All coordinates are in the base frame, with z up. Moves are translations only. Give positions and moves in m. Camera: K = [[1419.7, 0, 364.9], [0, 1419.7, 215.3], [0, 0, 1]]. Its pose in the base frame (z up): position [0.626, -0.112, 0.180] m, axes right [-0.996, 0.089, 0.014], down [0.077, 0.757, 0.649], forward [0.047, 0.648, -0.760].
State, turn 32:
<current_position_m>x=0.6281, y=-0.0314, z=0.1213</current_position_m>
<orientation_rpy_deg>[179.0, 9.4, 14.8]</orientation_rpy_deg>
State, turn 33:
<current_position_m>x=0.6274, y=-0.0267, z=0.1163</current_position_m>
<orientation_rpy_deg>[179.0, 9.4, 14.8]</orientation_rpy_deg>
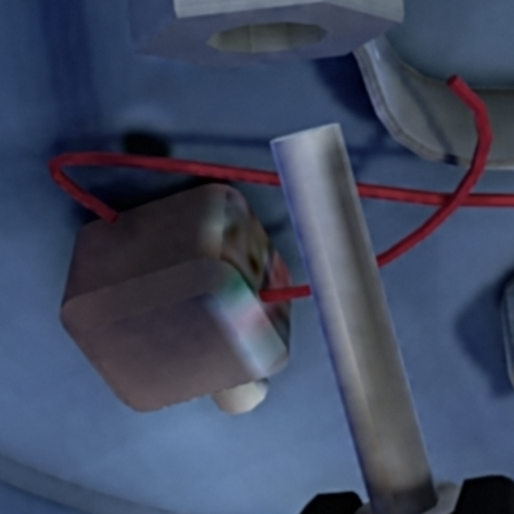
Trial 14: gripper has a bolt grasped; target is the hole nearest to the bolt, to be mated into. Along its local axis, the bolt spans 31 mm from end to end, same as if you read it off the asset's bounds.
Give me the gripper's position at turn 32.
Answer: x=0.6281, y=-0.0314, z=0.1213
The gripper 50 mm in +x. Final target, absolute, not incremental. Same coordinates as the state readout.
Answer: x=0.6774, y=-0.0267, z=0.1163
